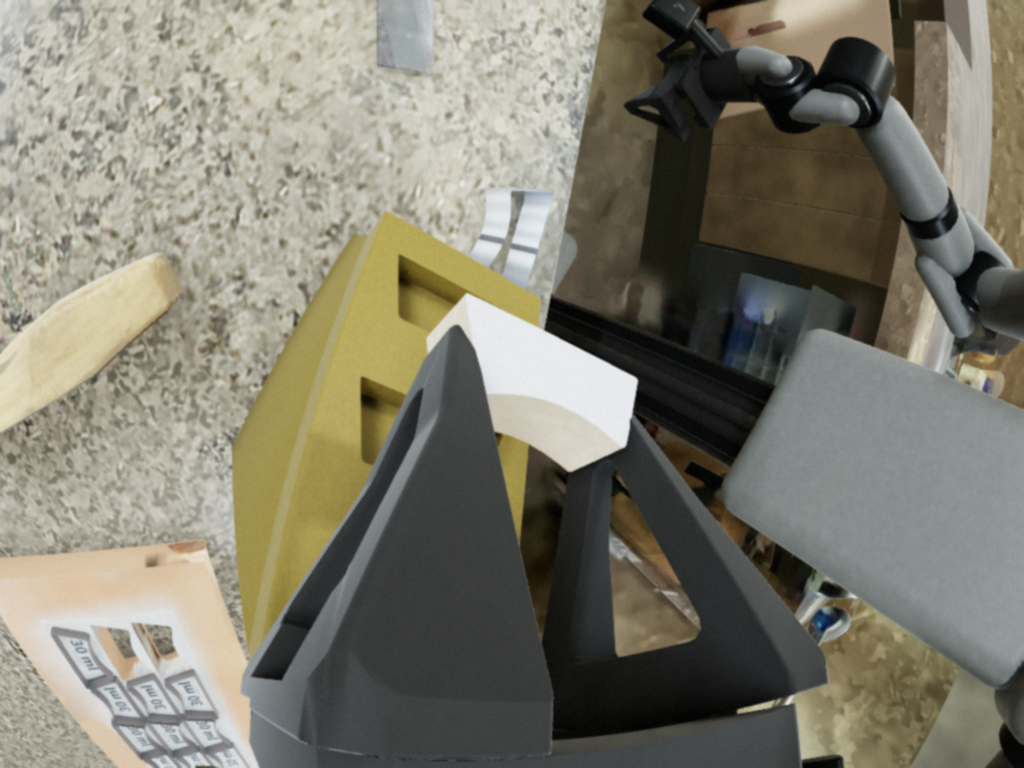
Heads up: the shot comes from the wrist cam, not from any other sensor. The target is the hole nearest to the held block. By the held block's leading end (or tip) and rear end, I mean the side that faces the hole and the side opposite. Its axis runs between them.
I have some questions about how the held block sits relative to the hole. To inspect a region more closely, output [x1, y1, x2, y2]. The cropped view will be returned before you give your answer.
[260, 270, 700, 710]
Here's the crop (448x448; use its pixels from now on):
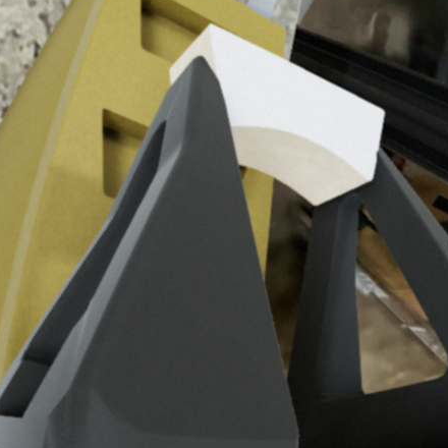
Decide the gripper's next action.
Swing the held block's rear end 5 degrees down in the image, pivoting on its leading end. Shift the held block 2.4 mm up in the image and 3.3 mm away from the camera. Then push it straight in.
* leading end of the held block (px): (256,144)
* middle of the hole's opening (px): (172,176)
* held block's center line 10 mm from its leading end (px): (283,126)
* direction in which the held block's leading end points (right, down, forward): [-0.56, 0.42, 0.71]
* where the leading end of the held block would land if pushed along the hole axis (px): (167,188)
